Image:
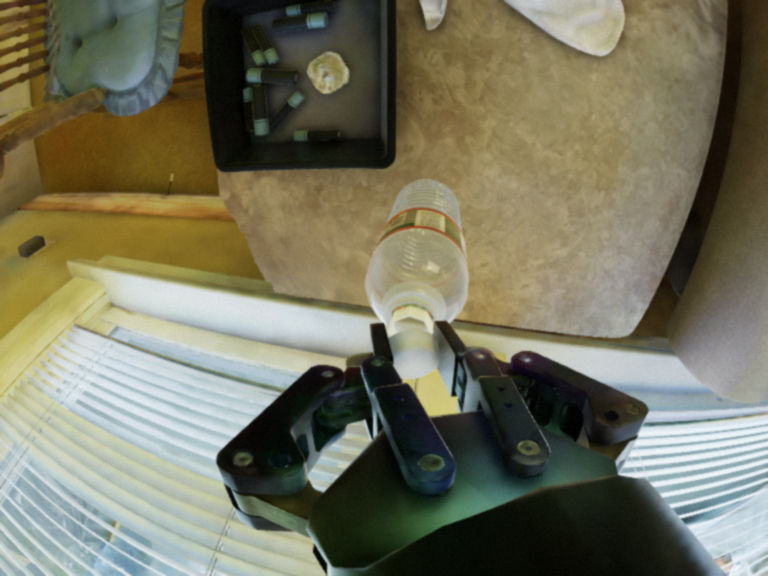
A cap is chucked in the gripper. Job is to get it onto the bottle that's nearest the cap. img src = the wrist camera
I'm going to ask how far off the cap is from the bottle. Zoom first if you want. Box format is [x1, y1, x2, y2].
[350, 290, 450, 390]
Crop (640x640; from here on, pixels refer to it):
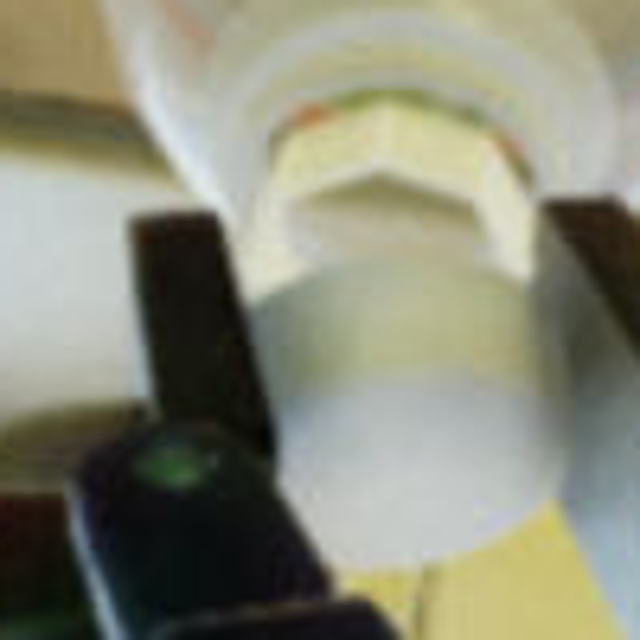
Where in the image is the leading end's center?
[381, 367]
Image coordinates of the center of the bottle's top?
[386, 272]
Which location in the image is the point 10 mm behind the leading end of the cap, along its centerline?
[399, 473]
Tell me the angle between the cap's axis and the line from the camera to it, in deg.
54.2°
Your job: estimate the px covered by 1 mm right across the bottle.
12.7
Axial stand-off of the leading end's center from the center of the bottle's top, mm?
7.3 mm
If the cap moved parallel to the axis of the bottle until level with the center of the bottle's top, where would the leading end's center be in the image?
[390, 307]
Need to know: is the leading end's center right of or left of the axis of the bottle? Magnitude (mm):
Right, 0.7 mm
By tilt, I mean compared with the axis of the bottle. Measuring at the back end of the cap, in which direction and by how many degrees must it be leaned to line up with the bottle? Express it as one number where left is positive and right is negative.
+14.3°
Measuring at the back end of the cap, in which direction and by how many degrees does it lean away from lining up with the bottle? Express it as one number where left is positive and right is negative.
-14.3°
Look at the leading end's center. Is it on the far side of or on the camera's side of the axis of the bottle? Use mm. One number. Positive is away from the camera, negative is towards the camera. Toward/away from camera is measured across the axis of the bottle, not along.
+3.5
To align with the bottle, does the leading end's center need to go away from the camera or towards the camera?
Towards
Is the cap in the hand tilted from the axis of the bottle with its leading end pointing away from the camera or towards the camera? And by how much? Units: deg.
Towards, 10.5°
